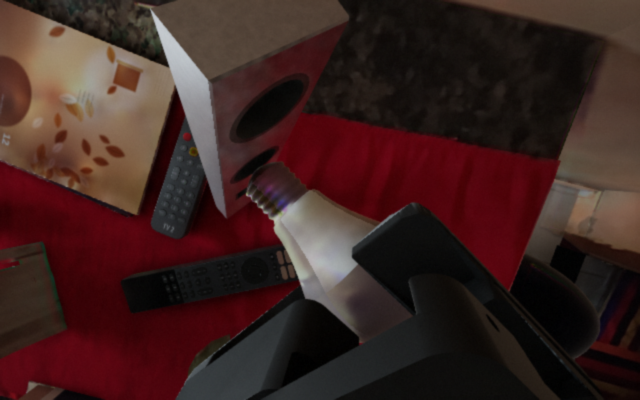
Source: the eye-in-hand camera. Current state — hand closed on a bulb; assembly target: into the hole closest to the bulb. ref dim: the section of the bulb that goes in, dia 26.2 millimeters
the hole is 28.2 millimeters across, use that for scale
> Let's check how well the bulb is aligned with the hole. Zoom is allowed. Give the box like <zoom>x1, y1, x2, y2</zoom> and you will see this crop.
<zoom>200, 130, 400, 330</zoom>
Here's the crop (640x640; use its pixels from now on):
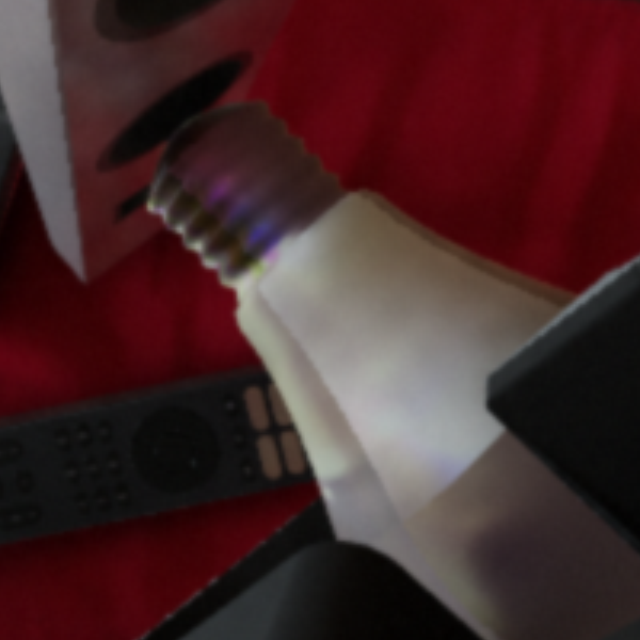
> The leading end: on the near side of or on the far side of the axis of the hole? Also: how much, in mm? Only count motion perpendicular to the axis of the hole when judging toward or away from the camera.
Can't tell exactly from this view: probably between 8.0 mm to the near side and 4.0 mm to the far side. I'd look again from closer, or from another side.
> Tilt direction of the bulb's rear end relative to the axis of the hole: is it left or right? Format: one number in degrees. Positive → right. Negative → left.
5
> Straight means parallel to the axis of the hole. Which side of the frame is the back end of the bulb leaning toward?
Right
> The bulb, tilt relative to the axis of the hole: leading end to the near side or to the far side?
Far side
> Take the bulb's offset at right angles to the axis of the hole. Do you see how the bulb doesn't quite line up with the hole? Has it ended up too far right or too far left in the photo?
It's ended up too far left.
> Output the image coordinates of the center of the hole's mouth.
(177, 112)
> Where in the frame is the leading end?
(185, 131)
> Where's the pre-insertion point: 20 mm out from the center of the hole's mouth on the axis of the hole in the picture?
(250, 202)
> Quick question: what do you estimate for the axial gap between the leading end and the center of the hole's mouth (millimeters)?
4.3
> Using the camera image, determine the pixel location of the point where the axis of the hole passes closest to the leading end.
(193, 132)
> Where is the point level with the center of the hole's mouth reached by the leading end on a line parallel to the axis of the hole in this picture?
(168, 111)
